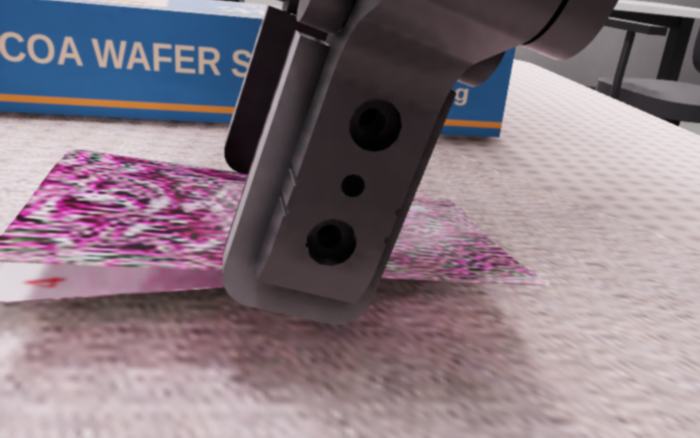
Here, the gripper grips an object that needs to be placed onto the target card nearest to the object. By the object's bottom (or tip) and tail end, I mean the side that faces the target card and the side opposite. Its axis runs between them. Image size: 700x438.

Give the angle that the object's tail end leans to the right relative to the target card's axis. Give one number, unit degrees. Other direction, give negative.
5
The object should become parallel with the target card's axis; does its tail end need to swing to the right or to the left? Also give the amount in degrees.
5° left
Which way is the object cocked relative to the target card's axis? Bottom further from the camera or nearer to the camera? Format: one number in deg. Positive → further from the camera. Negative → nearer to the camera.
-4
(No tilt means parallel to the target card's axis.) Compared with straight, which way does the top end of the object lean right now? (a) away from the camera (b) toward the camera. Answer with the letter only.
a
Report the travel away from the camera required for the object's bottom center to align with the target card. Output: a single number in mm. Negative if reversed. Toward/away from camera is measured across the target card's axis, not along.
18
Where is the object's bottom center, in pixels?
(281, 222)
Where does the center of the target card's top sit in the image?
(236, 222)
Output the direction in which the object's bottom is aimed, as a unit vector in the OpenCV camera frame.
[-0.18, 0.94, 0.28]
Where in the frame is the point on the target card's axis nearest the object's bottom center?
(237, 187)
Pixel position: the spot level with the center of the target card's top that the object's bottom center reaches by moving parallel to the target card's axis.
(279, 260)
